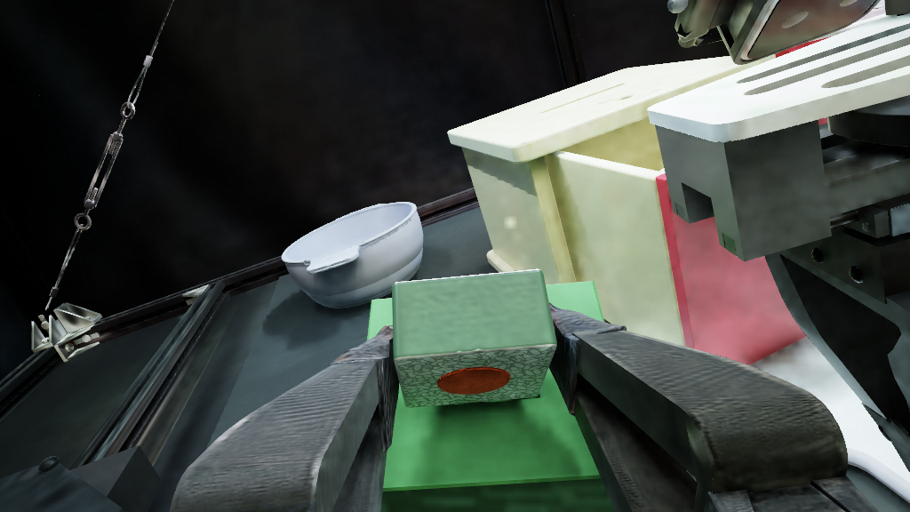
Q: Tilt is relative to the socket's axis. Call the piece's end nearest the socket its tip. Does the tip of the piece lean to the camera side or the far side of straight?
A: It leans to the far side, by 12°.

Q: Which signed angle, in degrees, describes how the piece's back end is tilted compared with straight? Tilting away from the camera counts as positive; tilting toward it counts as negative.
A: -12°

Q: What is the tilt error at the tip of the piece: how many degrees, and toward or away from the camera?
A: 12° away from the camera

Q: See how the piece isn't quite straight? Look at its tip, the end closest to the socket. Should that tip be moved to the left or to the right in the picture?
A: Right

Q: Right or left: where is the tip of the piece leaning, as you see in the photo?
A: left

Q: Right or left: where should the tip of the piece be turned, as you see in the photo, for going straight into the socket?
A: right

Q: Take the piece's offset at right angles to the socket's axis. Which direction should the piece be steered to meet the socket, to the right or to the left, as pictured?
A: It should be steered to the right.

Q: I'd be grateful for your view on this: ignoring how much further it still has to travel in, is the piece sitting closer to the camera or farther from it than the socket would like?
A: closer

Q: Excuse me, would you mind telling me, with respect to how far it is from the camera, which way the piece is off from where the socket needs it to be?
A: Too near the camera

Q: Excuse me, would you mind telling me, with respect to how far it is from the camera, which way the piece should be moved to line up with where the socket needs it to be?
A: Farther from the camera

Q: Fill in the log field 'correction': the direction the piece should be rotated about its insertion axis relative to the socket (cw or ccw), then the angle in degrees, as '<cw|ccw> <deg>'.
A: cw 3

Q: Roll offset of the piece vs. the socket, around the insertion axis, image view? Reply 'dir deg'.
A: ccw 3

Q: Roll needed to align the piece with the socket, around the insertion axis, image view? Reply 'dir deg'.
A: cw 3
